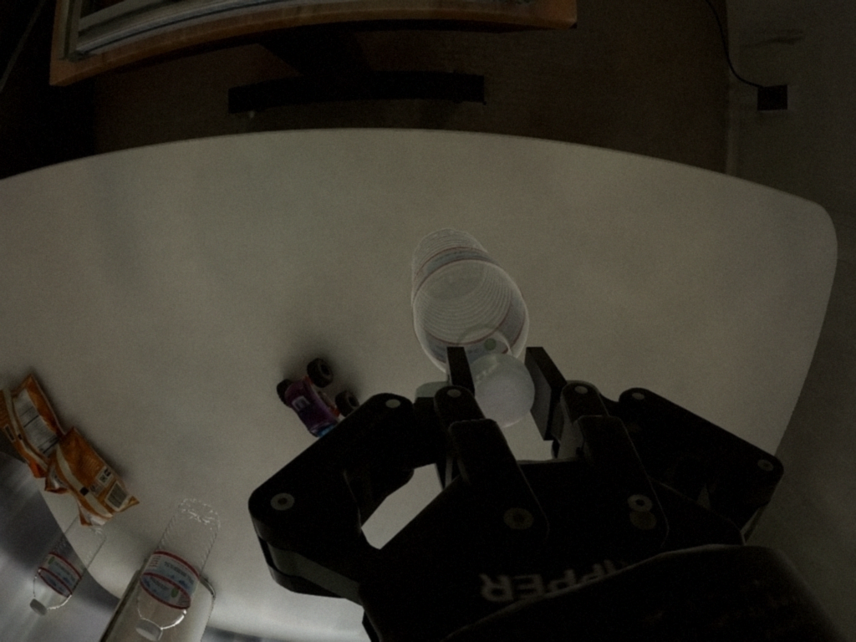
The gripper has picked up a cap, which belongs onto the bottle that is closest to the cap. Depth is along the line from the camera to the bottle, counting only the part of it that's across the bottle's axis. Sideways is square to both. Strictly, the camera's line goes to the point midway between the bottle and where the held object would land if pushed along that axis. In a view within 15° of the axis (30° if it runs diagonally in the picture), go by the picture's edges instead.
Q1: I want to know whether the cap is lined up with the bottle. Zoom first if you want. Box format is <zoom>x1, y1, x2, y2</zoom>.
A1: <zoom>410, 300, 530, 420</zoom>
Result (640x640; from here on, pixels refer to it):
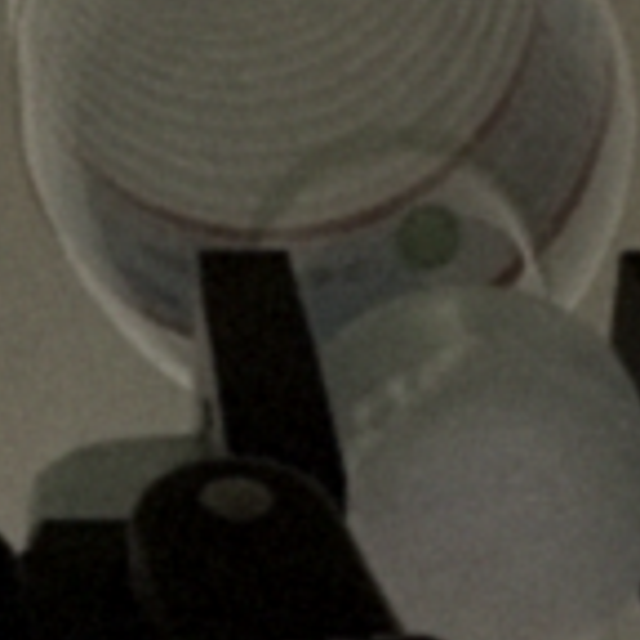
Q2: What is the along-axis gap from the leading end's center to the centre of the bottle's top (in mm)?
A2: 17
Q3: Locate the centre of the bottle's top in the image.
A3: [414, 334]
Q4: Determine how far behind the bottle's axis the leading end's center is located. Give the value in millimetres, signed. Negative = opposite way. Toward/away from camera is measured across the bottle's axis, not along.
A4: 2
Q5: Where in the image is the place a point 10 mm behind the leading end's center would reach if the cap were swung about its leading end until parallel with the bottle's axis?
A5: [479, 525]
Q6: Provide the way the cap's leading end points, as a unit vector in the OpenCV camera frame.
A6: [-0.02, -0.34, 0.94]
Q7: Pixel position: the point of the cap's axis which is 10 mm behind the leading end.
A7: [478, 523]
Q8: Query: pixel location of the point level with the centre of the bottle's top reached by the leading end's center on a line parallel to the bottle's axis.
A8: [418, 355]
